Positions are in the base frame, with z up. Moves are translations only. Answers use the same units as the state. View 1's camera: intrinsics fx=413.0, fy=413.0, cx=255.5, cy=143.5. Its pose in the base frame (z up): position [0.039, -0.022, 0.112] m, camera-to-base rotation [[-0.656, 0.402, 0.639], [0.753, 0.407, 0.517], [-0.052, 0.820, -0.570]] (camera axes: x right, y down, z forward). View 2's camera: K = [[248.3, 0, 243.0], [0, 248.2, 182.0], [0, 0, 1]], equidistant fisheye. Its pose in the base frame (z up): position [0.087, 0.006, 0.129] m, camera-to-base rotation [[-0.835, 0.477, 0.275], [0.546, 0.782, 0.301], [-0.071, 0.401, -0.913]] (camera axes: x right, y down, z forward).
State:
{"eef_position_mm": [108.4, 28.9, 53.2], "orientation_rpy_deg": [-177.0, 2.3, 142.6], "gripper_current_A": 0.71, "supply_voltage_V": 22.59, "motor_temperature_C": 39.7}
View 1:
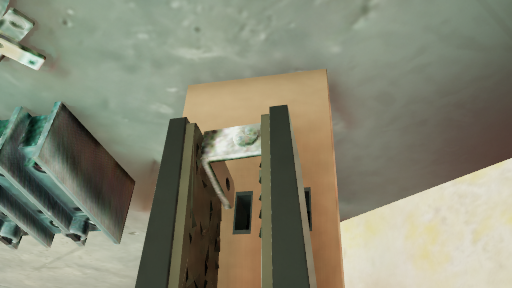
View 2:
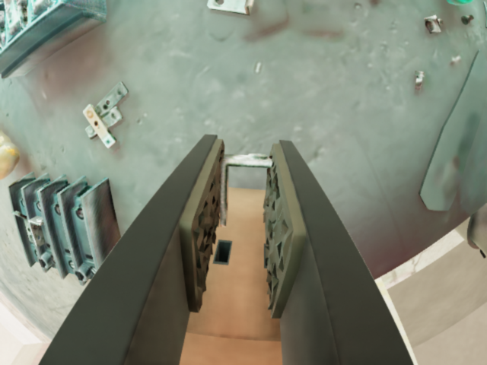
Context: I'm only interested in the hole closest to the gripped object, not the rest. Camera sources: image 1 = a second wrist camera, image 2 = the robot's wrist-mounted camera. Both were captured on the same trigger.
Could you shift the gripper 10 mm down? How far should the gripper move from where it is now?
[0.0, 0.0, -10.0]
